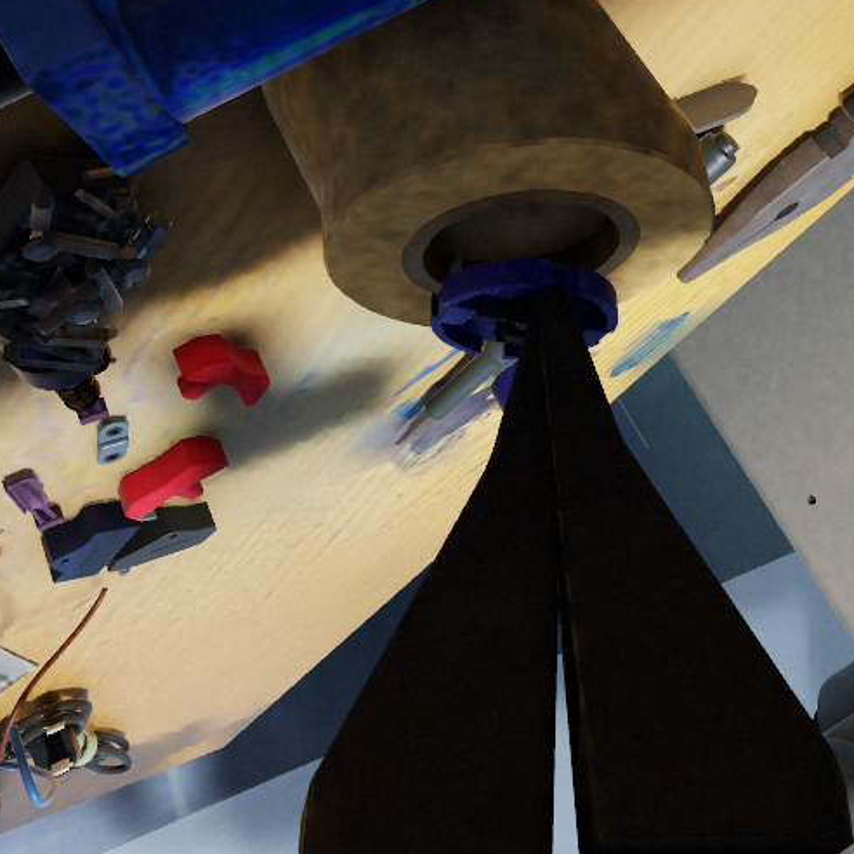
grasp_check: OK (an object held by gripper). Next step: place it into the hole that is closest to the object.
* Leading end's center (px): (523, 270)
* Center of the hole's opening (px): (521, 252)
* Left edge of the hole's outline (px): (423, 266)
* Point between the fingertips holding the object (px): (549, 317)
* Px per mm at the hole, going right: 6.7
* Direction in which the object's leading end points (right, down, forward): [-0.01, -0.89, 0.46]
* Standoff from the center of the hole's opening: 2.9 mm
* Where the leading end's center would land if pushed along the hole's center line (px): (520, 253)
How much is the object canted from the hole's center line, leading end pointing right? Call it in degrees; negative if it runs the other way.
6.3
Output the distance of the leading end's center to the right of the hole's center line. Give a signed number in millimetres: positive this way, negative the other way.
-0.2
